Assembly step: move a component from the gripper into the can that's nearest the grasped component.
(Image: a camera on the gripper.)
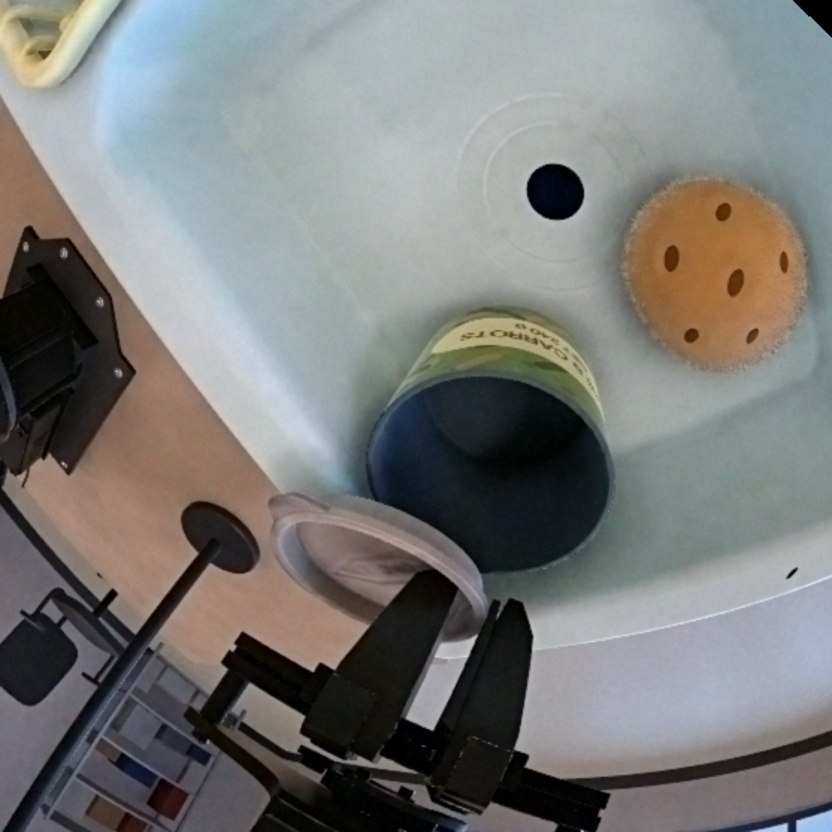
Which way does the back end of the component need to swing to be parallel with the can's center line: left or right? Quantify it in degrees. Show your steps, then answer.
Leading end at [384, 562]
10 mm back along its center line: [371, 592]
If it were straight, that would be at [373, 588]
The difference has a component of 1.3 px left
At about 3.67 px/mm, that's 1.3 / 3.67 = 0.4 mm
Its back end leans asin(0.4 / 10) = 2° that way, so its leading end points right
So: 2° right
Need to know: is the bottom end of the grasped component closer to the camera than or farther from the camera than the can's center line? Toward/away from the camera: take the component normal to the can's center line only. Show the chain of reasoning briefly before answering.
Leading end at [384, 562], can at [486, 489]
Gap along the axis ≈ 7.3 mm
Pushed straight in, it lands at [392, 544]
Its miss has a component of 81.7 px farther from the camera
Scale that way ≈ 2.67 px/mm
Offset = 81.7 / 2.67 = 30.6 mm
So: Farther
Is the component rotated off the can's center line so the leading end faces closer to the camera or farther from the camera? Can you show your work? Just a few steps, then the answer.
Leading end at [384, 562]
10 mm back along its center line: [371, 592]
If it were straight, that would be at [373, 588]
The difference has a component of 4.5 px farther from the camera
At about 2.07 px/mm, that's 4.5 / 2.07 = 2.2 mm
Its back end leans asin(2.2 / 10) = 13° that way, so its leading end points closer to the camera
So: Closer
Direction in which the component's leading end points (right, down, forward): [0.38, -0.72, 0.58]
